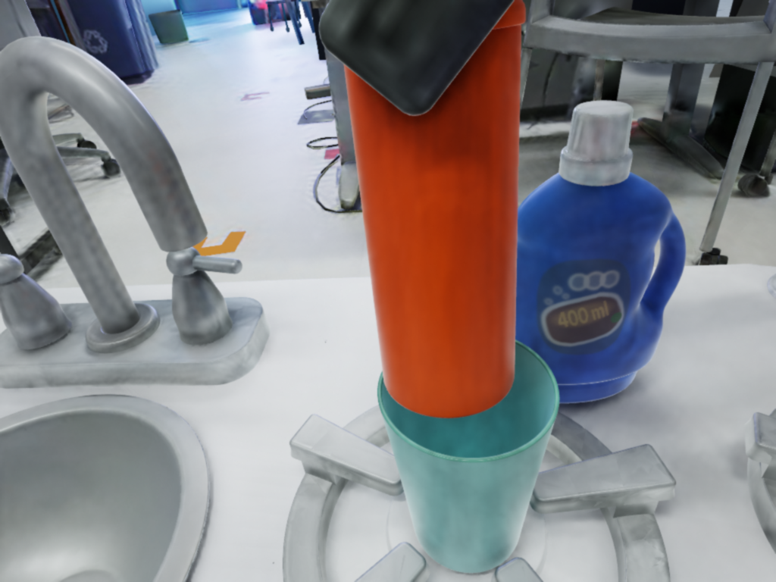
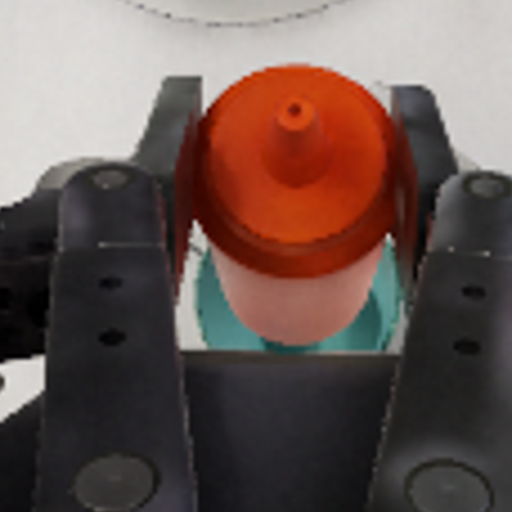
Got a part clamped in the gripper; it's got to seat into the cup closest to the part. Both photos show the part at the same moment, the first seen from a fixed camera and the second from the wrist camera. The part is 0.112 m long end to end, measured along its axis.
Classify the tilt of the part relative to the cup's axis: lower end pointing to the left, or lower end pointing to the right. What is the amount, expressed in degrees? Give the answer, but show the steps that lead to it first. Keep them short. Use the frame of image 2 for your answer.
Lower end at (296, 267)
50 mm back along its center line: (296, 217)
If it were straight, that would be at (270, 225)
The difference has a component of 25.8 px to the right
At about 5.3 px/mm, that's 25.8 / 5.3 = 4.9 mm
Its back end leans asin(4.9 / 50) = 6° that way, so its lower end points to the left
So: Left, 6°

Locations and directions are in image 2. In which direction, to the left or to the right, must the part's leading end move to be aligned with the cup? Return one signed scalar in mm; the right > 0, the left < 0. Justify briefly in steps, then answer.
Lower end at (296, 267), cup at (297, 290)
Gap along the axis ≈ 3.5 mm
Pushed straight in, it lands at (298, 270)
Its miss has a component of 0.9 px to the right
Scale that way ≈ 4.28 px/mm
Offset = 0.9 / 4.28 = 0.2 mm
So: -0.2

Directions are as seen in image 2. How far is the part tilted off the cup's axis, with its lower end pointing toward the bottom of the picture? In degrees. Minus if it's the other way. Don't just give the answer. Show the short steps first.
Lower end at (296, 267)
50 mm back along its center line: (296, 217)
If it were straight, that would be at (270, 225)
The difference has a component of 7.1 px toward the top of the picture
At about 5.28 px/mm, that's 7.1 / 5.28 = 1.3 mm
Its back end leans asin(1.3 / 50) = 1° that way, so its lower end points toward the bottom of the picture
So: 1

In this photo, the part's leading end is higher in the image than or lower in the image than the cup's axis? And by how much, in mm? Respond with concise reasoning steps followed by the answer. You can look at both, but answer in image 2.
Lower end at (296, 267), cup at (297, 290)
Gap along the axis ≈ 3.5 mm
Pushed straight in, it lands at (298, 270)
Its miss has a component of 20.8 px toward the top of the picture
Scale that way ≈ 4.34 px/mm
Offset = 20.8 / 4.34 = 4.8 mm
So: Higher, 4.8 mm

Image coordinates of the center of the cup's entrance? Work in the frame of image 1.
(465, 385)

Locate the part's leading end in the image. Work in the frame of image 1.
(447, 374)

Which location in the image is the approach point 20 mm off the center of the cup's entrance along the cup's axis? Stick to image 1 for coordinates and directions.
(465, 328)

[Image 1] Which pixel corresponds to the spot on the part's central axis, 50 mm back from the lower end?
(438, 197)

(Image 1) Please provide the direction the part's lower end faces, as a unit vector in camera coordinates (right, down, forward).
[0.10, 0.87, 0.49]

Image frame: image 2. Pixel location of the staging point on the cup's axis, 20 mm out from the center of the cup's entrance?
(287, 277)

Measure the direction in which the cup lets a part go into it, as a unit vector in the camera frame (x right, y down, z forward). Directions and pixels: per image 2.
[0.08, 0.34, 0.94]

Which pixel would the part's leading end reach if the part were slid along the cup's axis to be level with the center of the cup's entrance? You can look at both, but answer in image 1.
(448, 383)
